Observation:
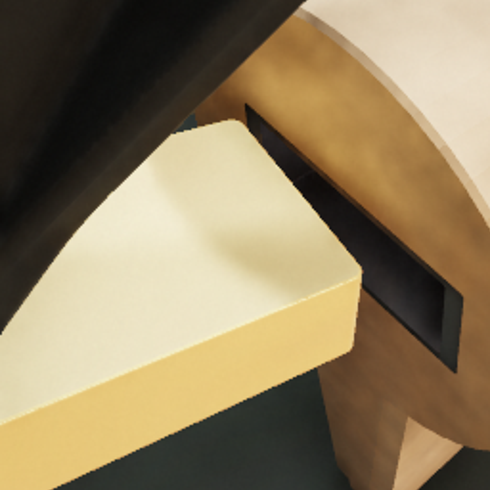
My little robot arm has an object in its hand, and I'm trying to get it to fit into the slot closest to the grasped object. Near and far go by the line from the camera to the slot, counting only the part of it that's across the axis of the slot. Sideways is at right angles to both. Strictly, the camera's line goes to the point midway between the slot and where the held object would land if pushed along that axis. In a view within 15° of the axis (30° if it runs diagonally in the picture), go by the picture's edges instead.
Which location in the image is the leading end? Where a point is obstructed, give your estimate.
(295, 228)
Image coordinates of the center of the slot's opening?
(349, 237)
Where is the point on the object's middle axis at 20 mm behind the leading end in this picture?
(50, 314)
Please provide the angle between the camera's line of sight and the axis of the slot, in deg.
69.7 degrees
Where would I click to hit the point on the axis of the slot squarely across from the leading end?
(310, 263)
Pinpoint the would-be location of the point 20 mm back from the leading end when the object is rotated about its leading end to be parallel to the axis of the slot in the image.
(75, 368)
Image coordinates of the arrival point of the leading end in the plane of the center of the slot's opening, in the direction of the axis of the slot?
(335, 202)
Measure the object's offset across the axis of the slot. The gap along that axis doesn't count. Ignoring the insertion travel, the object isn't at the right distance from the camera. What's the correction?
Move it farther from the camera.
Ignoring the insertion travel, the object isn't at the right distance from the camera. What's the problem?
It's too close to the camera.
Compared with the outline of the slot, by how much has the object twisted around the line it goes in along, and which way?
Anticlockwise, 5.3°.
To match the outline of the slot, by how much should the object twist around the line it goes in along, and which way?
Clockwise, 5.3°.
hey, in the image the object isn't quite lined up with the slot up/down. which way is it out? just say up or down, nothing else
up
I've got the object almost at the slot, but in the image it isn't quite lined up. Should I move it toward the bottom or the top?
bottom
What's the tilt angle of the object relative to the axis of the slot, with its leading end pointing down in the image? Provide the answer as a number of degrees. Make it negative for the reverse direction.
13.7
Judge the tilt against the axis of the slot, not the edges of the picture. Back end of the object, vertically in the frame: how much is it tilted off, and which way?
13.7°, up
